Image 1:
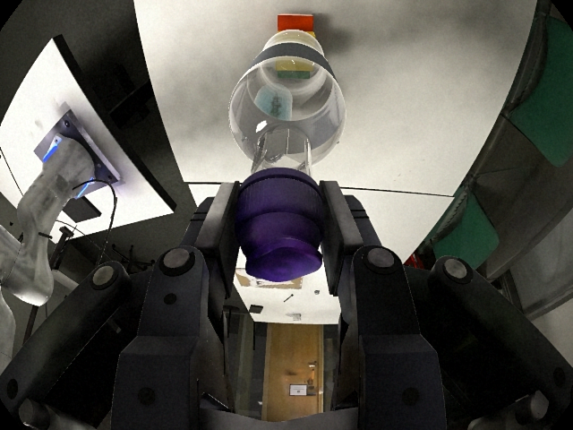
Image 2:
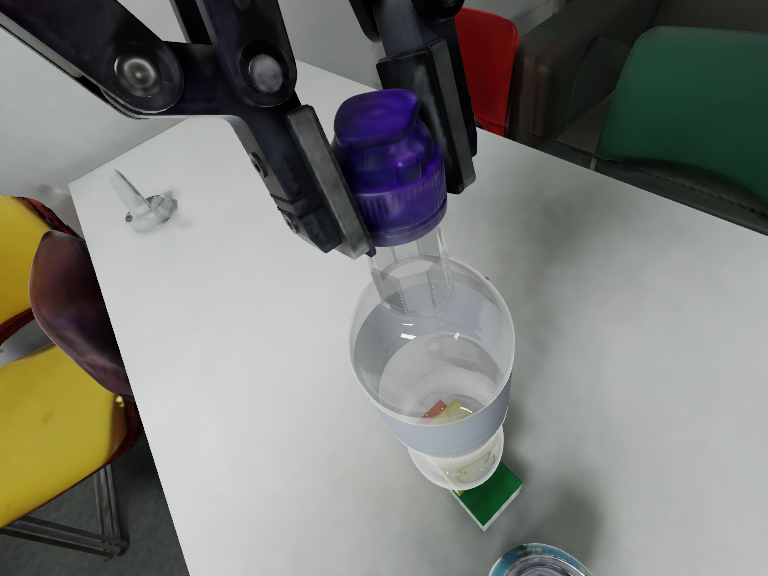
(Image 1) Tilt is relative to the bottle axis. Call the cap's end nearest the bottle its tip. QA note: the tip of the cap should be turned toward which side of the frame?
Right
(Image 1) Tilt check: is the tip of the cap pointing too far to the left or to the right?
left
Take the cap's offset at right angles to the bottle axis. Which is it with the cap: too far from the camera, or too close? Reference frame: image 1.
Too close to the camera, 3 mm.
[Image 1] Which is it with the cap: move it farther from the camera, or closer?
Move it farther from the camera, 3 mm.
